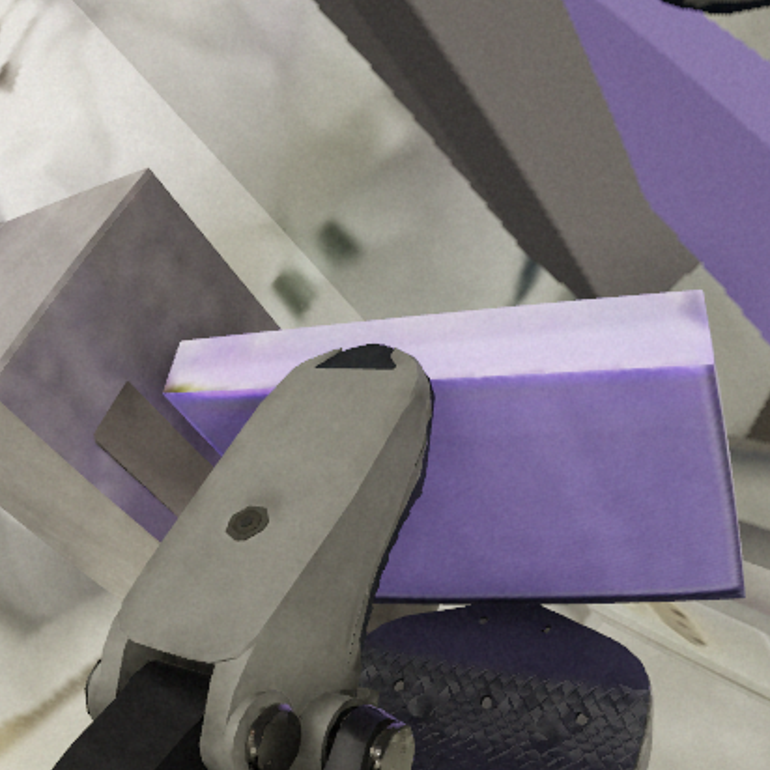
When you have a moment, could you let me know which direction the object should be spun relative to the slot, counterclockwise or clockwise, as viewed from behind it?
Clockwise
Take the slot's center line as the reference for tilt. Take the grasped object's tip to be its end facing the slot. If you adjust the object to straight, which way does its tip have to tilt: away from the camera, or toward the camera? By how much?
Away from the camera, 12 degrees
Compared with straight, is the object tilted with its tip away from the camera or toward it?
It's tilted with its tip toward the camera.
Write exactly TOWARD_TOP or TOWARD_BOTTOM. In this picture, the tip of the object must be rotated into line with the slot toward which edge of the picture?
TOWARD_TOP
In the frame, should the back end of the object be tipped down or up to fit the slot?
down
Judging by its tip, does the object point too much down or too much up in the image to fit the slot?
down
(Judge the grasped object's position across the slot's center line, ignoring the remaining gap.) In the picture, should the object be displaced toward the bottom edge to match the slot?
Yes
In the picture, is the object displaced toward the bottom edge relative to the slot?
No
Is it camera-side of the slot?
No.
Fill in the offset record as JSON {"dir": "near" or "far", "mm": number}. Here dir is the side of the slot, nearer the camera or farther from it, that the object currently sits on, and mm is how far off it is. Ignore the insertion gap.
{"dir": "far", "mm": 1.6}
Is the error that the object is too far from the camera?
Yes
